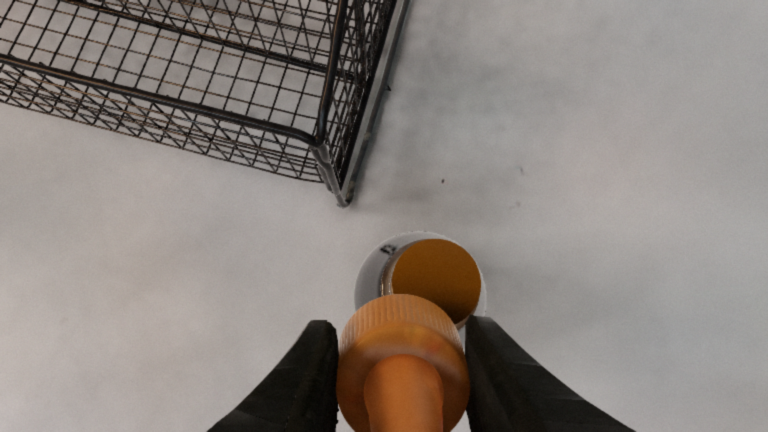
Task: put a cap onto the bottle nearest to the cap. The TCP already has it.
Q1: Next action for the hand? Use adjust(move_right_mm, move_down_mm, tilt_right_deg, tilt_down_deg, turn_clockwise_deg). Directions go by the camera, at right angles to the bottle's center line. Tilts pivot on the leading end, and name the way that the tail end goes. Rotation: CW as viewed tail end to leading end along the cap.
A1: adjust(10.8, -18.5, 0, -21, 0)
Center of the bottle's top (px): (436, 282)
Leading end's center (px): (399, 352)
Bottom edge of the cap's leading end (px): (399, 409)
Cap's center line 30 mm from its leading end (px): (405, 415)
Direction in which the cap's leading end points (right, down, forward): [-0.01, -0.14, 0.99]
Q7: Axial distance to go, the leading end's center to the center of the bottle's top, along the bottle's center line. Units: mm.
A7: Hard to tell from nearly end-on: about 0 to 14 mm. A side view would settle it.
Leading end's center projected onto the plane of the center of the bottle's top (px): (398, 350)
